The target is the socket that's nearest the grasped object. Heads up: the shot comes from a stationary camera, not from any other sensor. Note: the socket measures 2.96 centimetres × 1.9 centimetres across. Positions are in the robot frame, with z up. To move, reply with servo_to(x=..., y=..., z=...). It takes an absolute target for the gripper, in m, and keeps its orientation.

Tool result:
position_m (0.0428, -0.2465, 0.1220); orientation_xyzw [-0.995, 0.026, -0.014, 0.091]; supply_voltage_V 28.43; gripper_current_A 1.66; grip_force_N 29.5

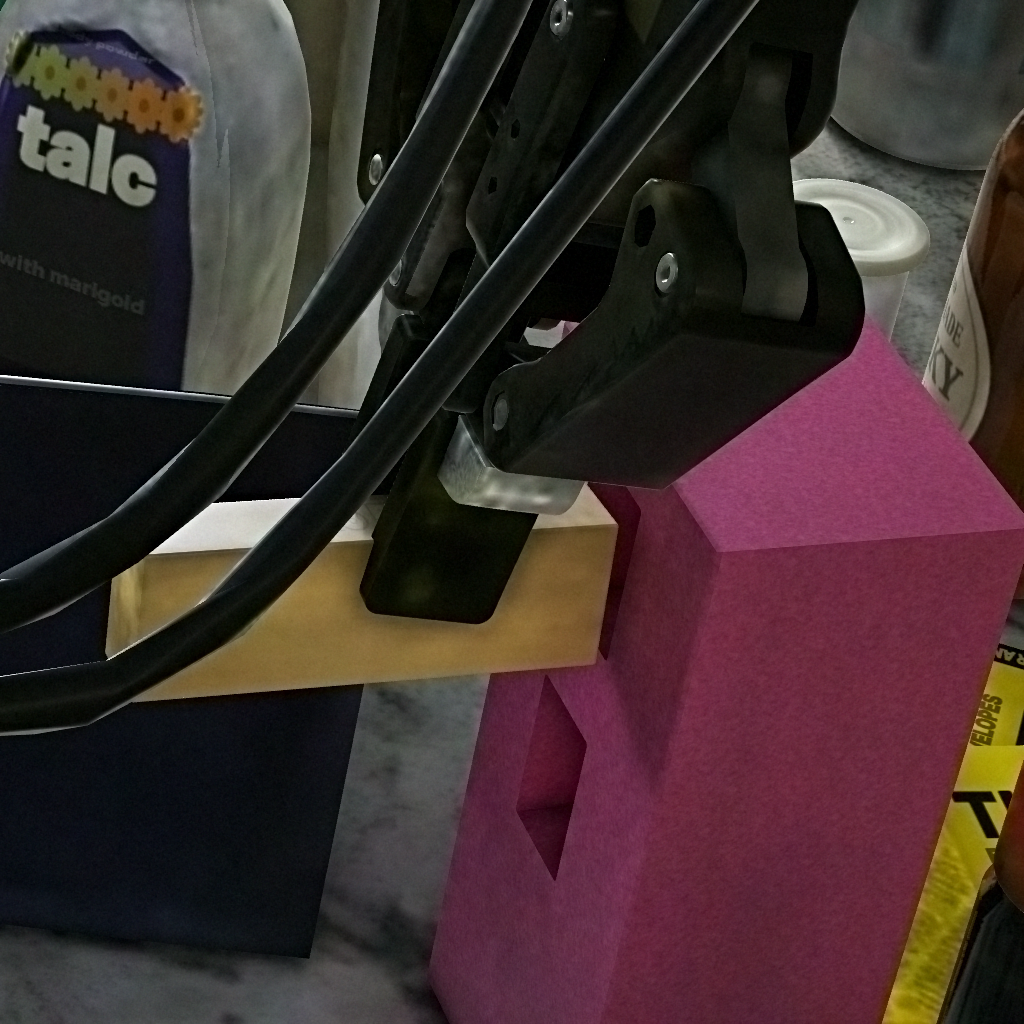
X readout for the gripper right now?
0.0428
